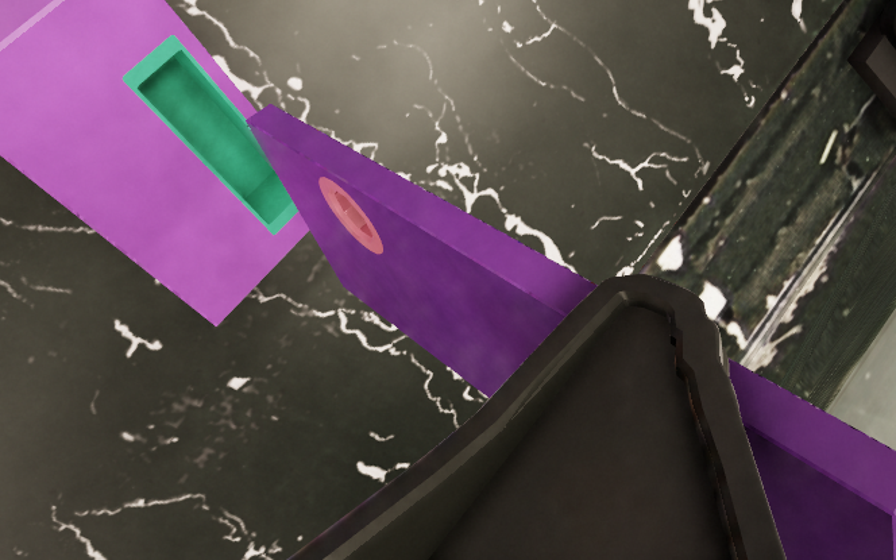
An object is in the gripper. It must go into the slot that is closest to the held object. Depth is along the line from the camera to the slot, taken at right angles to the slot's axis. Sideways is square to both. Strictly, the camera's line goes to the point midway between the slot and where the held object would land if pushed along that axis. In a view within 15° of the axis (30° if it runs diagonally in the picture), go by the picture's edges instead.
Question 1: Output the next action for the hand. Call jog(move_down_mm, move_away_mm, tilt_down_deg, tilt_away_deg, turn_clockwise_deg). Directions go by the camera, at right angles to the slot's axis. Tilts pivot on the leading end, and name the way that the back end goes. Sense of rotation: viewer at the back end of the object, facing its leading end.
jog(0.2, 1.8, 1, 8, -10)
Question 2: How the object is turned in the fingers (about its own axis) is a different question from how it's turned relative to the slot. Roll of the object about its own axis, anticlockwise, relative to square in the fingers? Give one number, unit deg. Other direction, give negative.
-1
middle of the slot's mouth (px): [228, 145]
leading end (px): [309, 201]
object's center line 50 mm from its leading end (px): [457, 300]
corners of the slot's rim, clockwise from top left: [136, 87], [180, 48], [302, 191], [268, 225]
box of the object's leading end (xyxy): [244, 102, 364, 287]
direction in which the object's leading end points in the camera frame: [-0.69, -0.28, 0.67]
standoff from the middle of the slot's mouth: 33.6 mm
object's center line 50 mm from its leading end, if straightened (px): [475, 319]
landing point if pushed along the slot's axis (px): [224, 140]
